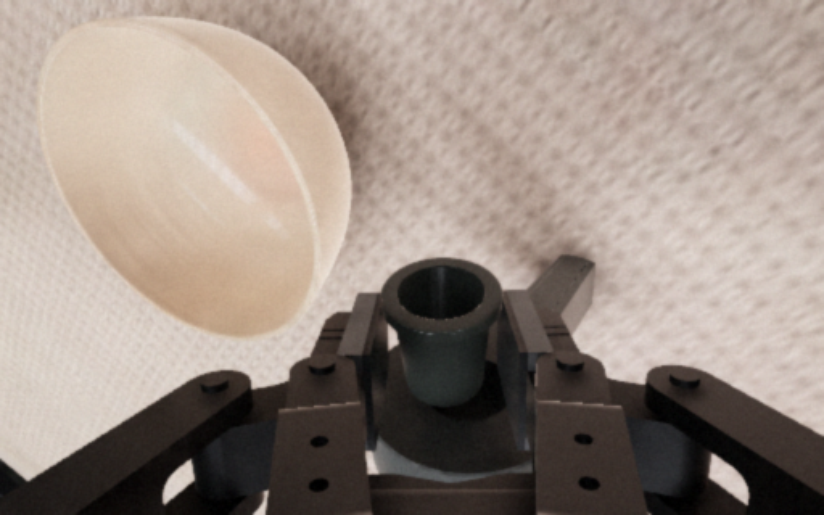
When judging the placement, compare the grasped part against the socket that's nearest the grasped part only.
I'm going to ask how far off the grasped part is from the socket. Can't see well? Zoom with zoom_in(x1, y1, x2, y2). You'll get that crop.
zoom_in(290, 210, 560, 480)
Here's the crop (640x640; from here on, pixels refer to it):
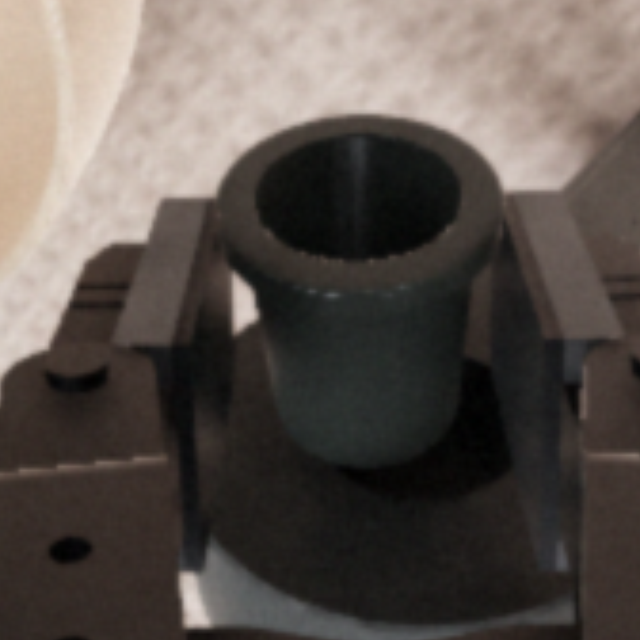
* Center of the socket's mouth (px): (424, 421)

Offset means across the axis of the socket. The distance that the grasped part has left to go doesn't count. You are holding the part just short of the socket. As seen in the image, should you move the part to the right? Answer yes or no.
Yes

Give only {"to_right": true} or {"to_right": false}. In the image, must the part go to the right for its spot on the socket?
{"to_right": true}
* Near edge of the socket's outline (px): (431, 500)
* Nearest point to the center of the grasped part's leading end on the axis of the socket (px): (423, 401)
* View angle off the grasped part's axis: 44.2°
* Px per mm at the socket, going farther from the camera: 6.2
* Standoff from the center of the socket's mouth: 3 mm
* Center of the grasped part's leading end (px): (367, 405)
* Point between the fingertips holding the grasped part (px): (362, 303)

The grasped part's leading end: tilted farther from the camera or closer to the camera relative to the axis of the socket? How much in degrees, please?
2.4° farther

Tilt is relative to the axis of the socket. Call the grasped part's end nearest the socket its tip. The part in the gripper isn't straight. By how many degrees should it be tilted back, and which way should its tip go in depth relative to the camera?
2.4°, tip toward the camera
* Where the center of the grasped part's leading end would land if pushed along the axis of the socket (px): (368, 424)
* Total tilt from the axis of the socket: 2.8°
